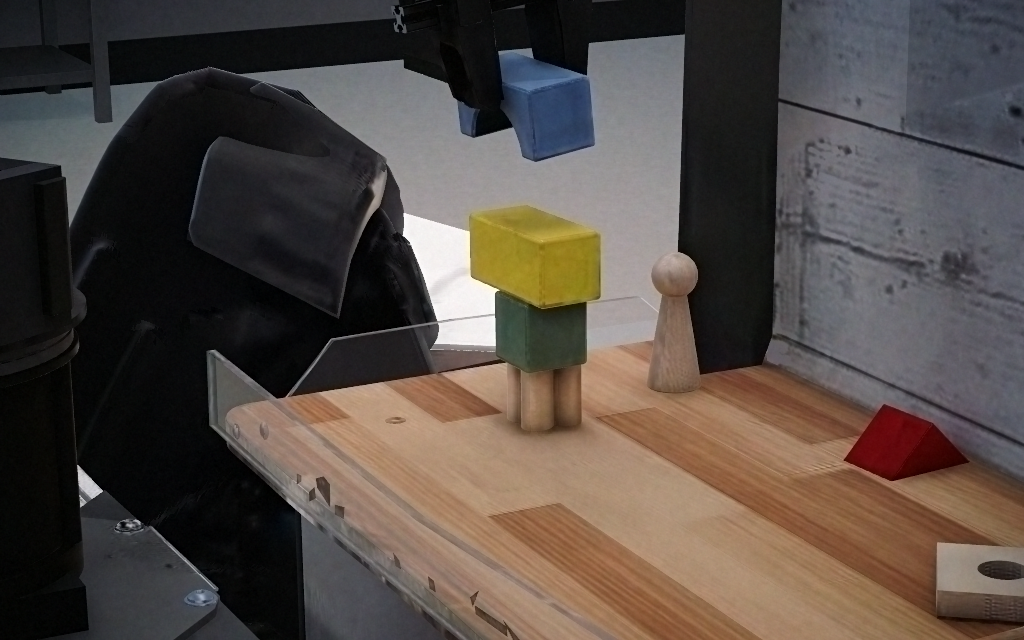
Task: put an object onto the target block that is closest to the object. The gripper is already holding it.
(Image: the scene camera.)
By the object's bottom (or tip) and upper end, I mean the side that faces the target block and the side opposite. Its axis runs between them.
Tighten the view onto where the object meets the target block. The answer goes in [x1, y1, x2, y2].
[380, 0, 690, 310]
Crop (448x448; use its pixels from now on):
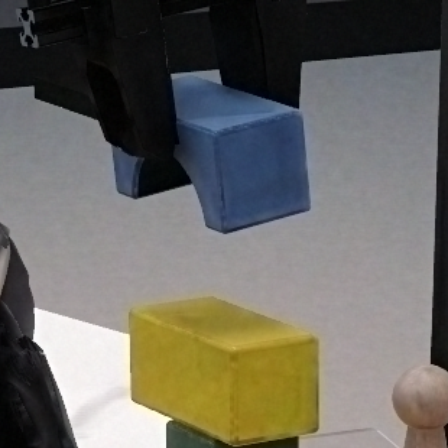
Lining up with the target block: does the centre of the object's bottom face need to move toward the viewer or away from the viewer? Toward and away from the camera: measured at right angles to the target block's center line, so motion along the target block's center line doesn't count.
toward
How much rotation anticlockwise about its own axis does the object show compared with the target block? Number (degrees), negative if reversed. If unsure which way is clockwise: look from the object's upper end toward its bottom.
+1
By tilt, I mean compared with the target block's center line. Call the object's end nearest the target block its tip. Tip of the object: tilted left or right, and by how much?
Right by 5°
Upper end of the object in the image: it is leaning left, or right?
left
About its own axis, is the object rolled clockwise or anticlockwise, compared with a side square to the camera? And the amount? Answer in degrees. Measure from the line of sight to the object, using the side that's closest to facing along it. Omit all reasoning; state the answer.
anticlockwise, 30°
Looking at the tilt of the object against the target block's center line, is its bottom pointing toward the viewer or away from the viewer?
away
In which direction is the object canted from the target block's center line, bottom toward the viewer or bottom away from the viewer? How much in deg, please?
away, 6°
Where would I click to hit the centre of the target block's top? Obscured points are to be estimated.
(221, 320)
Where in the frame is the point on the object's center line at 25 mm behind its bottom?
(203, 117)
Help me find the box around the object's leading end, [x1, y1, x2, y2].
[115, 170, 313, 236]
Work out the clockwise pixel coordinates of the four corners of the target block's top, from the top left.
(126, 306), (212, 294), (321, 334), (231, 348)
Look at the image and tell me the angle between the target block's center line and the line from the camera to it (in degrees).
77°
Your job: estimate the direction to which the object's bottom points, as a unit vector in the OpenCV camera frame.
[0.10, 0.93, 0.36]
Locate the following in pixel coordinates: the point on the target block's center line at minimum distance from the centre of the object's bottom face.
(220, 207)
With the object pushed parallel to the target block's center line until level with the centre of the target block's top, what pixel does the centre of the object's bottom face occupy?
(213, 314)
